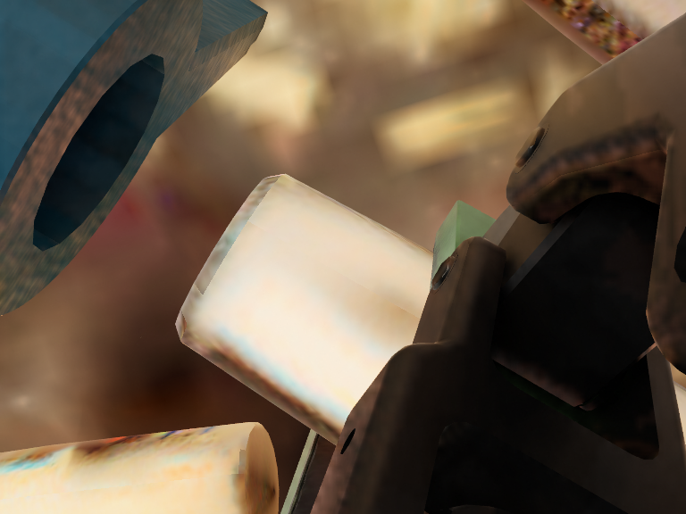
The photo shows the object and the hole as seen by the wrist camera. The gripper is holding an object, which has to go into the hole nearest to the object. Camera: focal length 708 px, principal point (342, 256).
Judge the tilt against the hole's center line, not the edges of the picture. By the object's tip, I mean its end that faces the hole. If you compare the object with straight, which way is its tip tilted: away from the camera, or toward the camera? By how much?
Away from the camera, 3.0 degrees

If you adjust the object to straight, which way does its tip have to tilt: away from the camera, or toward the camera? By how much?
Toward the camera, 3.0 degrees

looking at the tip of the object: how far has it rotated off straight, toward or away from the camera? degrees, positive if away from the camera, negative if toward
+3.0°

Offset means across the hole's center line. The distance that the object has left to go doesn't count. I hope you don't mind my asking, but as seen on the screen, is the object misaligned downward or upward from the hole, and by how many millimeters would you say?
Downward, 4 mm

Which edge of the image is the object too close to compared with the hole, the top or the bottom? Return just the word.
bottom

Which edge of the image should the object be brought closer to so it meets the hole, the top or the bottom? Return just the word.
top
